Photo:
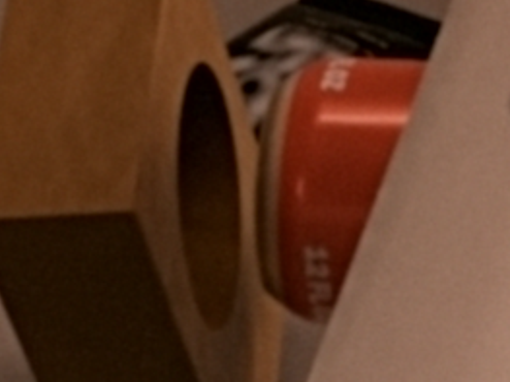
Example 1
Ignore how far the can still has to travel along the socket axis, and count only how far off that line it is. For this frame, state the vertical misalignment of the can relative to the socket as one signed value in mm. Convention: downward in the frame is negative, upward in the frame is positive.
+1.2 mm
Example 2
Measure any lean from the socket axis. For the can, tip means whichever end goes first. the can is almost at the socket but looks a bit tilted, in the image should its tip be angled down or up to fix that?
its tip should be angled down.
